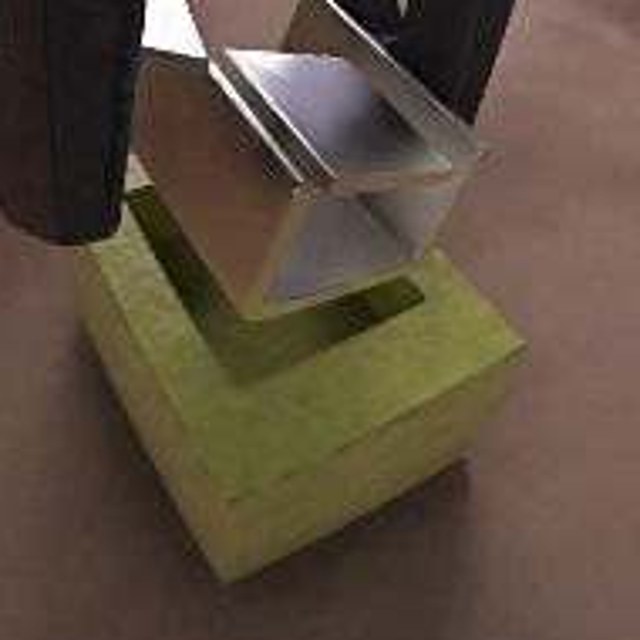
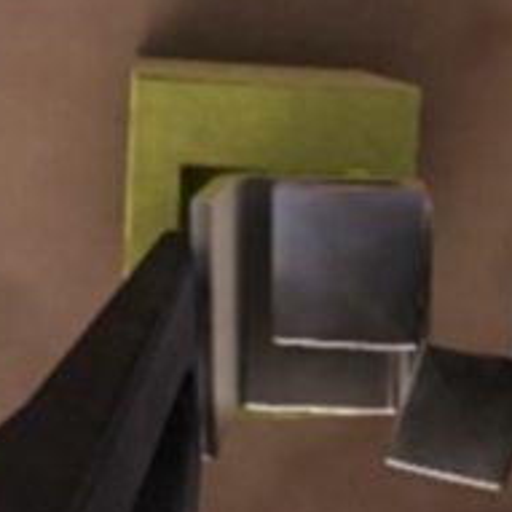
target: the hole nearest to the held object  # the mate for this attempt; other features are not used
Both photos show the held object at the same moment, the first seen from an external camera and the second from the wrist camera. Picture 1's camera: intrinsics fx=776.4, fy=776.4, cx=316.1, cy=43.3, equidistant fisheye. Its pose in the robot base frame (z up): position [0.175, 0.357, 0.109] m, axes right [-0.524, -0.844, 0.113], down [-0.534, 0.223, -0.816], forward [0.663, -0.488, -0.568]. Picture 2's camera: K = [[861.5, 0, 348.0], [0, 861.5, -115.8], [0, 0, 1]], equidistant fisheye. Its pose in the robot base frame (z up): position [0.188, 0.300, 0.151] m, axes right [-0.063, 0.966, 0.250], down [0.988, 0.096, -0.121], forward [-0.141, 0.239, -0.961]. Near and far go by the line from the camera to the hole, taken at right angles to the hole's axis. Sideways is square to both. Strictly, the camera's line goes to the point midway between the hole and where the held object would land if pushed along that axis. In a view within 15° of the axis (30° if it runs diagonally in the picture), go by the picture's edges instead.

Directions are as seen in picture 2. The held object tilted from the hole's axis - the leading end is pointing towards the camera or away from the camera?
away
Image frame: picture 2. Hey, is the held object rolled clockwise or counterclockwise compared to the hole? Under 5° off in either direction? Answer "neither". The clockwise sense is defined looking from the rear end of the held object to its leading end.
neither
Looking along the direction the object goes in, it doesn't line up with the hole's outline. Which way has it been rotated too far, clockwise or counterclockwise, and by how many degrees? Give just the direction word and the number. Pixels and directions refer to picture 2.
counterclockwise 3
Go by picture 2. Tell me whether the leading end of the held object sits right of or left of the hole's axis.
right
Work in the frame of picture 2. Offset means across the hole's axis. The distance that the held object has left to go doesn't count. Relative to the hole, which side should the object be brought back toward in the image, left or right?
Left
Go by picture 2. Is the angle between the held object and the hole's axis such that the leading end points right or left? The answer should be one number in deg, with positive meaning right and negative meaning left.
13
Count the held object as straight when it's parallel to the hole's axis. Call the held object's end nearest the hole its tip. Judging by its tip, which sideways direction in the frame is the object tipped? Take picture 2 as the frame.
Right
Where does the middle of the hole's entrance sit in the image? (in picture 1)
[267, 247]
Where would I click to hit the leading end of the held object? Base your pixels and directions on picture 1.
[254, 194]
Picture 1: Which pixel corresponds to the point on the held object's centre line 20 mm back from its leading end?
[318, 45]
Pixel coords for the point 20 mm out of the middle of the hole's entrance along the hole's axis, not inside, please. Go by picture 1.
[279, 130]
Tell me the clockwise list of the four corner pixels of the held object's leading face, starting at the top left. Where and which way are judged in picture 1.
[100, 114], [266, 100], [417, 273], [238, 329]
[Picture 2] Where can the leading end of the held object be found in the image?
[319, 294]
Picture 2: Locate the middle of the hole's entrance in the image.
[270, 277]
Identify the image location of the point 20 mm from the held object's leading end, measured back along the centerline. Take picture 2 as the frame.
[308, 348]
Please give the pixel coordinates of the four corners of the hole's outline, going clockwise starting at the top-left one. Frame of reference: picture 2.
[180, 163], [369, 169], [354, 376], [172, 378]
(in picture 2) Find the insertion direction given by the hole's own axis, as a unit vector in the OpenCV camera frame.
[-0.25, 0.12, 0.96]
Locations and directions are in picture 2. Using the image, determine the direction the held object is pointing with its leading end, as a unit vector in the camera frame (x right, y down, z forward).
[0.02, 0.17, 0.98]
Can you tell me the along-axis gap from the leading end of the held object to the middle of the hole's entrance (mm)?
13.7 mm
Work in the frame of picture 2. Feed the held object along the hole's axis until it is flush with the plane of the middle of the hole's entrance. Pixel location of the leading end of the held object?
[298, 263]
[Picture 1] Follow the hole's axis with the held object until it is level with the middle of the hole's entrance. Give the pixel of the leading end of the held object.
[248, 270]
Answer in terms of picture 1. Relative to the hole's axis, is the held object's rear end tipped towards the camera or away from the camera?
away
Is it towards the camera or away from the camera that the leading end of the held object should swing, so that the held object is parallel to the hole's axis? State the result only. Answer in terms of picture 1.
away
